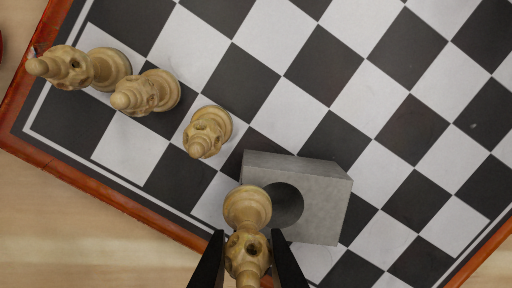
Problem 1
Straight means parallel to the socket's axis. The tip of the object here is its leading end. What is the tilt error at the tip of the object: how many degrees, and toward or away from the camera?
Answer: 5° toward the camera
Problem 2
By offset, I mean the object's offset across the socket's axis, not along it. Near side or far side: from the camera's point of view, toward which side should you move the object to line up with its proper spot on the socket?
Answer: Far side
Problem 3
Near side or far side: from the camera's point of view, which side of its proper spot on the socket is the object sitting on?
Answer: Near side
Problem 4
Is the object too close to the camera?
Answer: Yes.
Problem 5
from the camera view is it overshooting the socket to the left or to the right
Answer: to the left
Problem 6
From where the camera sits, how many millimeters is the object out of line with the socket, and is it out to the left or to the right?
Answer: 18 mm, to the left
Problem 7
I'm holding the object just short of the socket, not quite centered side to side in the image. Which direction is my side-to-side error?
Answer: Leftward.
